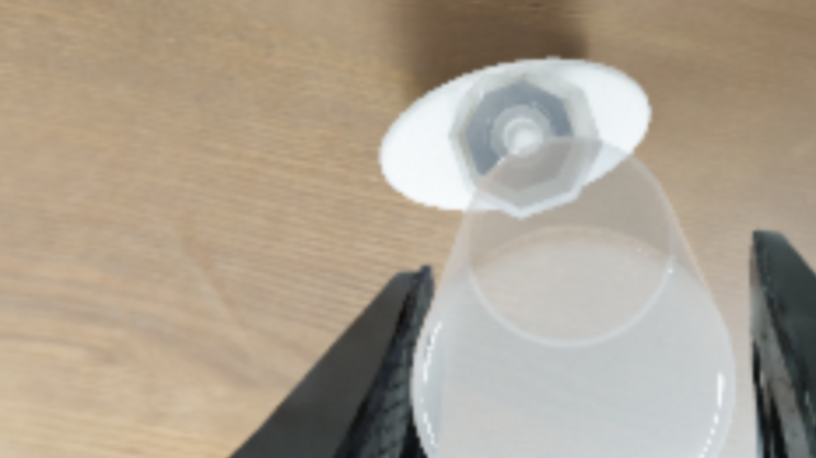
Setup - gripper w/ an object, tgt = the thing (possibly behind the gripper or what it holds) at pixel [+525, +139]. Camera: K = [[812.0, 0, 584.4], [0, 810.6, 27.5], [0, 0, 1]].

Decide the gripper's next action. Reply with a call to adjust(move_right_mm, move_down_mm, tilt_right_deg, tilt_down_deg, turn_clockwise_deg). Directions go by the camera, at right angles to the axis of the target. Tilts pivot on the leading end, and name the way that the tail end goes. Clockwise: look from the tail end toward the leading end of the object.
adjust(-5.9, -14.6, 4, -8, 0)
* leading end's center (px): [569, 241]
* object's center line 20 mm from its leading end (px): [570, 289]
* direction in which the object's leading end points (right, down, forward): [-0.03, -0.03, 1.00]
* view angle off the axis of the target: 3 deg
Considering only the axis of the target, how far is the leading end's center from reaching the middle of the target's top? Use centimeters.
Unclear when looking along the axis: about 0.50 to 2.00 cm. A look from the side would help.
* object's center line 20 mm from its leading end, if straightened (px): [583, 266]
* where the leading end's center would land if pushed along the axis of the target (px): [560, 227]
